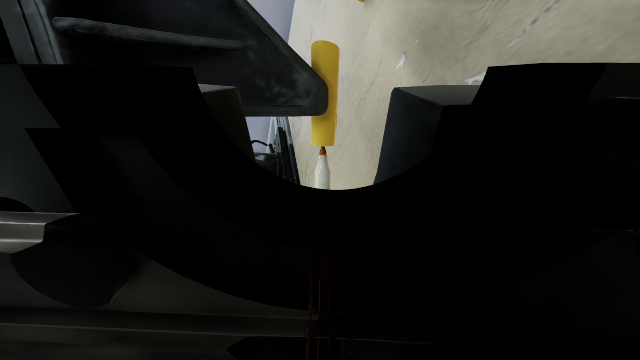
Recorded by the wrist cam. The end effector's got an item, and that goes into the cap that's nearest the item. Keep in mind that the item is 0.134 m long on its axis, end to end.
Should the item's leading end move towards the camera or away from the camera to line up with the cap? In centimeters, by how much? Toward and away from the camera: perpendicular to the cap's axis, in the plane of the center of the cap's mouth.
Can't tell exactly from this view: probably between 0.6 cm towards and 0.8 cm away. I'd look again from closer, or from another side.
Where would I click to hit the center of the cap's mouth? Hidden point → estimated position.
(323, 144)
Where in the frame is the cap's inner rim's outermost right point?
(333, 145)
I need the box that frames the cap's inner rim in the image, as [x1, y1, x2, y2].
[313, 143, 332, 146]
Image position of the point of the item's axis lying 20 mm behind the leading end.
(322, 184)
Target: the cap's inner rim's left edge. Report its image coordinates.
(313, 144)
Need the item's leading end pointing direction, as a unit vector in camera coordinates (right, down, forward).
[0.01, -0.96, -0.28]
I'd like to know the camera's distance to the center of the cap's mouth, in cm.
10.5 cm
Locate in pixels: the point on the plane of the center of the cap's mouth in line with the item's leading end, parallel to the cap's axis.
(323, 143)
